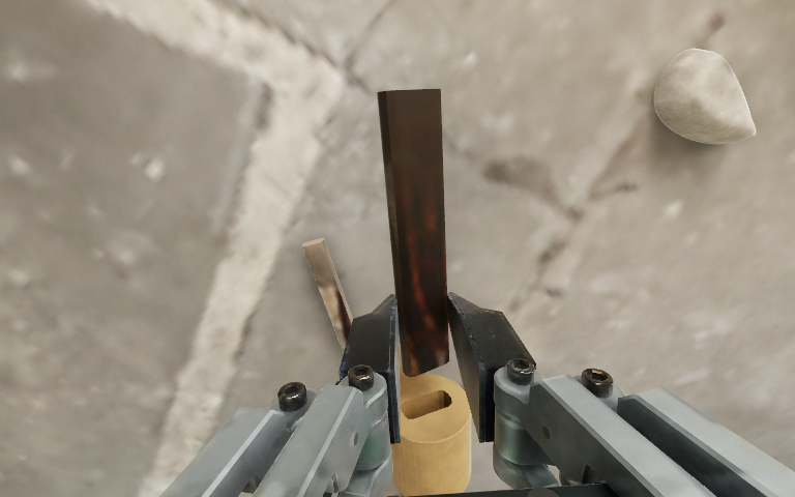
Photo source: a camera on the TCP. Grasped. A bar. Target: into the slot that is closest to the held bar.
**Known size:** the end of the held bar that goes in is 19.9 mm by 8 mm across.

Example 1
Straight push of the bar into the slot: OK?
No. Twist the bar 6.3° clockwise, as seen from its back end. Then push it straight in.
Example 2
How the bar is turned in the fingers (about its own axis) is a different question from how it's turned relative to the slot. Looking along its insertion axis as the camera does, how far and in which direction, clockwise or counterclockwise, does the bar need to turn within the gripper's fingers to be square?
It needs to turn 26.3° clockwise in the fingers.
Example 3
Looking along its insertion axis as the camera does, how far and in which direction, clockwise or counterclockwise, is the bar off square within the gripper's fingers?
It's 26.3° counterclockwise off square in the fingers.
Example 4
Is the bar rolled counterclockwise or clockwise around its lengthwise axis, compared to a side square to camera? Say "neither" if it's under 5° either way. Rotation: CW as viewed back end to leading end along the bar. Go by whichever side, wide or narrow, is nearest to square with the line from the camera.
Counterclockwise
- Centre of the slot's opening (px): (426, 404)
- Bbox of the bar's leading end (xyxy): [402, 352, 449, 377]
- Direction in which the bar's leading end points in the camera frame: [0.08, 0.93, 0.35]
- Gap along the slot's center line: 20.6 mm
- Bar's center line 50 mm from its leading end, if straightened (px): (419, 247)
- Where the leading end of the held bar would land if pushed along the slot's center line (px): (428, 404)
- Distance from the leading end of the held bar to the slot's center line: 0.7 mm
